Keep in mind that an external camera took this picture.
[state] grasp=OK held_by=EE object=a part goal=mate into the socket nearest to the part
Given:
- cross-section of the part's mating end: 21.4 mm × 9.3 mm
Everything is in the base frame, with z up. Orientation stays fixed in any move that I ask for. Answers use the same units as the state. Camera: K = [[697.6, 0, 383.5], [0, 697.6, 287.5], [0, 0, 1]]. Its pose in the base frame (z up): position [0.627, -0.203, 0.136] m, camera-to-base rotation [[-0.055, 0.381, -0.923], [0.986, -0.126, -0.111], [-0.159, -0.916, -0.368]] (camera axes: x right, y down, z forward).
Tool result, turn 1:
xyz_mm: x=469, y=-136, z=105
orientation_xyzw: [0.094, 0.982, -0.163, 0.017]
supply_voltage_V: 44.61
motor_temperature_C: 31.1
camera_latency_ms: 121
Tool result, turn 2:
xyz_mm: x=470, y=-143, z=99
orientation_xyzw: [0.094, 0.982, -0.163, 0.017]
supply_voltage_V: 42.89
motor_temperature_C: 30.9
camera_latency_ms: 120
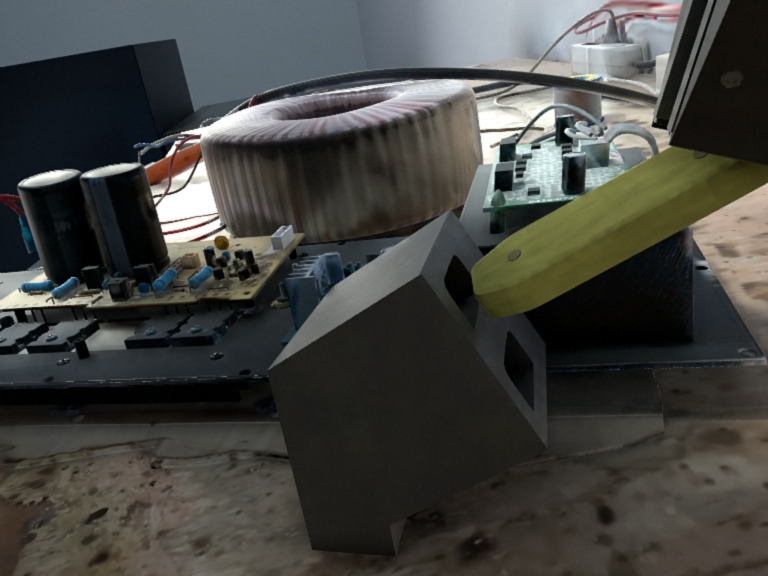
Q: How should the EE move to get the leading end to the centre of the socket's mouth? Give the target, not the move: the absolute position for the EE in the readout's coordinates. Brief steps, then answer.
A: Now at x=470, y=-143, z=99
Move by x=-3, y=-3, z=1
x: 470 - 3 = 467
y: -143 - 3 = -146
z: 99 + 1 = 100
Answer: x=467, y=-146, z=100
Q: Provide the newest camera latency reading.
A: 120 ms
